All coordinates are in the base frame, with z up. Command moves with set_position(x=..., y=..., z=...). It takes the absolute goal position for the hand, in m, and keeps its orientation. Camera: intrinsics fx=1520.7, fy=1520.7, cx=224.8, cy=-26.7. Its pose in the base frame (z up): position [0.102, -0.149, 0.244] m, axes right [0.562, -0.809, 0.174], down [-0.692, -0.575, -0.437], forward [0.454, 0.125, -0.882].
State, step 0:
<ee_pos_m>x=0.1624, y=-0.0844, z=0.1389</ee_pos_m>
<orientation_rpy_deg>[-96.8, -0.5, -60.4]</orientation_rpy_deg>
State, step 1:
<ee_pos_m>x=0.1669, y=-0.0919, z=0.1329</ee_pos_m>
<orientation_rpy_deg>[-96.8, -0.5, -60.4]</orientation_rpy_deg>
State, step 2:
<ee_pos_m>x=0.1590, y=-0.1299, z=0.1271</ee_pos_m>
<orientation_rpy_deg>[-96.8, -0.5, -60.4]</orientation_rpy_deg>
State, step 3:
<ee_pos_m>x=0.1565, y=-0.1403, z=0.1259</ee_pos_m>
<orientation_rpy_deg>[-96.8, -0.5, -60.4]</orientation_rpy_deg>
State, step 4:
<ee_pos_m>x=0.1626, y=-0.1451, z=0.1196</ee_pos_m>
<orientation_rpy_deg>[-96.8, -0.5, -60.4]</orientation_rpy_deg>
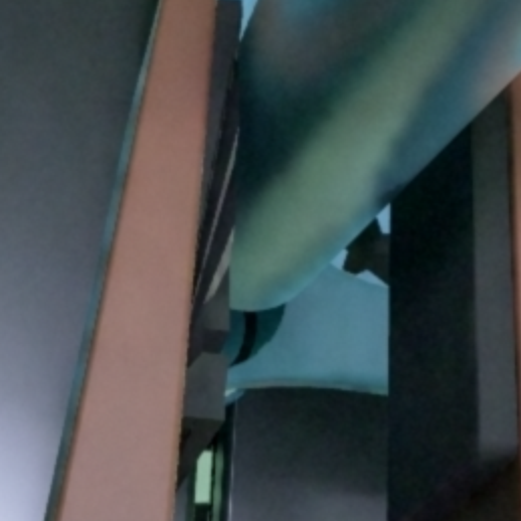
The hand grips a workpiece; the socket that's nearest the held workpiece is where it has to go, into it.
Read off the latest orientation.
[-96.8, -0.5, -60.4]
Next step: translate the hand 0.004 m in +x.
set_position(x=0.1666, y=-0.1451, z=0.1196)
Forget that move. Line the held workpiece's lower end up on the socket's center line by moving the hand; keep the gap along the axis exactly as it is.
set_position(x=0.1593, y=-0.1447, z=0.1196)
